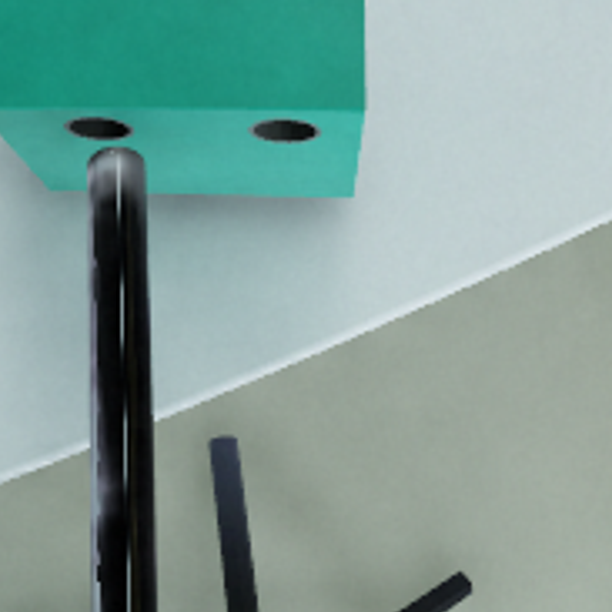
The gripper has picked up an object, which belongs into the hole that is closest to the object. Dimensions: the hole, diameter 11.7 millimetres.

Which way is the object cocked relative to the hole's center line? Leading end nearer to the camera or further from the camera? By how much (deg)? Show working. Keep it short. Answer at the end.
If it were straight, the object would be seen about 72° from end-on
It's seen about 63° from end-on
Its back end leans 72 - 63 = 9° nearer to the camera, so its leading end points further from the camera
=> Further, 9°

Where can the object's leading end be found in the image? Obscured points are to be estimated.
(116, 156)

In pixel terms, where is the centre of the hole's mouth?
(99, 129)

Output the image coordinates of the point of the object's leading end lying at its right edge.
(144, 156)

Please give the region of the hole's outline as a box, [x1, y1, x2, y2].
[68, 118, 129, 139]

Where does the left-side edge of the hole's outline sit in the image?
(68, 126)

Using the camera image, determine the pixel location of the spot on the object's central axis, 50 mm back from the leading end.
(121, 419)

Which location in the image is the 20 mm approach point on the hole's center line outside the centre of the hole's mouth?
(90, 229)

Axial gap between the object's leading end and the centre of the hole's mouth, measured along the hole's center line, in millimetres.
6.4 mm

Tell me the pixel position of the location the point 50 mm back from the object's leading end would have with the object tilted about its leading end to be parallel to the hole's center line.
(95, 424)

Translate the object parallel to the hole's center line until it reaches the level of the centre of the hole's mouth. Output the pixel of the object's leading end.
(118, 124)
